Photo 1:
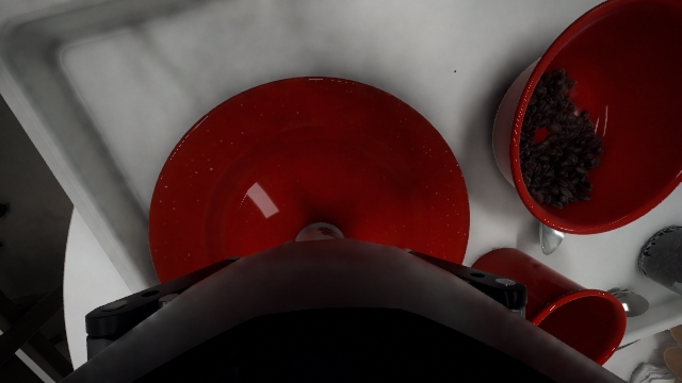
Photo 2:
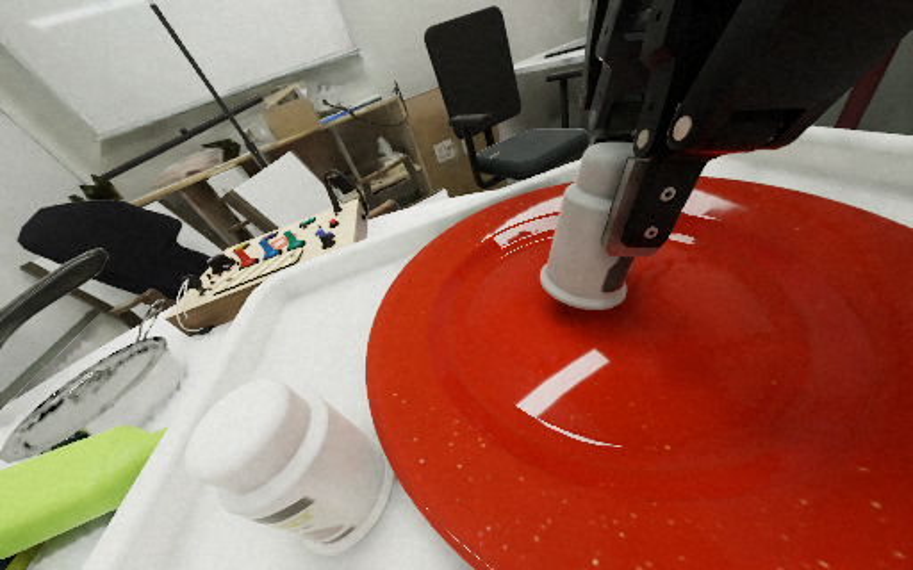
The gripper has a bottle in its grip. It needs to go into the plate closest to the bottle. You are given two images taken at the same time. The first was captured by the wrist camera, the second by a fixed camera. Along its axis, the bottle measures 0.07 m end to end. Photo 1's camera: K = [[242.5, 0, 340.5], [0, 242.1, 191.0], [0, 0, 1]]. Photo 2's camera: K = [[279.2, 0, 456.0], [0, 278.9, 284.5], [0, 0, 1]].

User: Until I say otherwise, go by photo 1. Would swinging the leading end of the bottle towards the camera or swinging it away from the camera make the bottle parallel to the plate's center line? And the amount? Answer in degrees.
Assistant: 15.2 degrees towards
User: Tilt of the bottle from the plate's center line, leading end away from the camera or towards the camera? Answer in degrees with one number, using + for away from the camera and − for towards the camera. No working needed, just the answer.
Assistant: 15.2
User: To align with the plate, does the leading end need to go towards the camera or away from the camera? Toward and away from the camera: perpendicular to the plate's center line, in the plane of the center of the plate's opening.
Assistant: Towards
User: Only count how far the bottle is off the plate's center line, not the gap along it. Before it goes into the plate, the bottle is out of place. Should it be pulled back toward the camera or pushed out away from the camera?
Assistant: Pulled back
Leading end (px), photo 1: [320, 248]
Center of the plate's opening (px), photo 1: [322, 241]
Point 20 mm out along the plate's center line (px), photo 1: [324, 253]
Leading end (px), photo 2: [580, 283]
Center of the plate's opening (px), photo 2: [588, 292]
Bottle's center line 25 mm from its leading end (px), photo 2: [593, 244]
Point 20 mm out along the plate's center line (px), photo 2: [588, 264]
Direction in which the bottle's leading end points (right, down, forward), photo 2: [0.02, 0.78, 0.62]
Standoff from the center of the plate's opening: 6 mm
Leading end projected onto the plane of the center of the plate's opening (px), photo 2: [580, 291]
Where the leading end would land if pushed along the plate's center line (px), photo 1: [320, 245]
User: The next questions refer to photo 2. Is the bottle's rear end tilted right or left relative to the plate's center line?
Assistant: Right
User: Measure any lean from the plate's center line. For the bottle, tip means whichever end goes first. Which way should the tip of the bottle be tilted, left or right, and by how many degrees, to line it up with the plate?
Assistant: Right, 14.0 degrees
